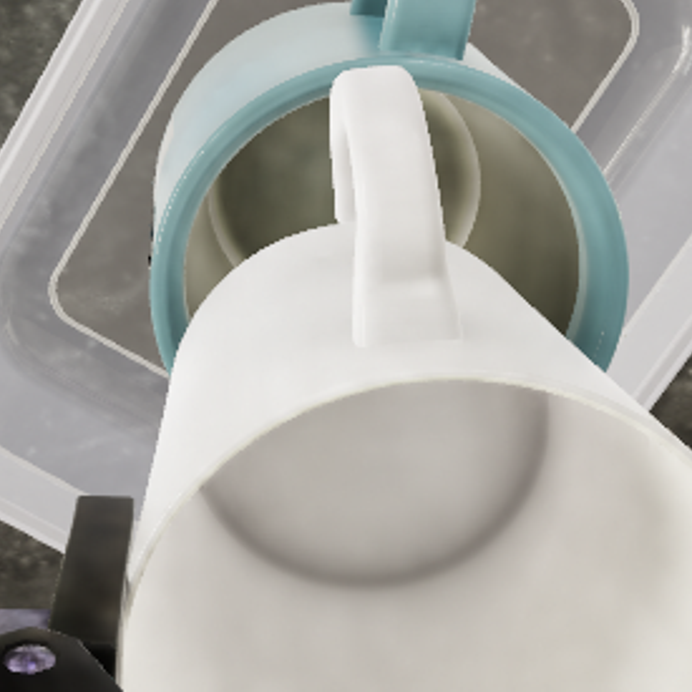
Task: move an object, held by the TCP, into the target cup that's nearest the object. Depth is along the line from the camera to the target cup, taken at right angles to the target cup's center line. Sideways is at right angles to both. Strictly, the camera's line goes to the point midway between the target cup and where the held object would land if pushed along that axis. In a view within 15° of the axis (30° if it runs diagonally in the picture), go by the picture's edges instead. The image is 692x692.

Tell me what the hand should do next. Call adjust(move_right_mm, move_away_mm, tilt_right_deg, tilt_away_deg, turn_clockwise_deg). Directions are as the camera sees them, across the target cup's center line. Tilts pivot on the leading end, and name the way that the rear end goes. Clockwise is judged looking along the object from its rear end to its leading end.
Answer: adjust(10.7, -16.0, -1, 2, 0)
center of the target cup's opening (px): [387, 294]
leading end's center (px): [359, 406]
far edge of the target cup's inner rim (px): [451, 483]
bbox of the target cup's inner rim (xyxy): [169, 79, 610, 491]
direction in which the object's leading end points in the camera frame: [0.07, -0.20, 0.98]
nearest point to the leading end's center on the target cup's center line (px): [391, 303]
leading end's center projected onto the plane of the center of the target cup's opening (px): [355, 395]
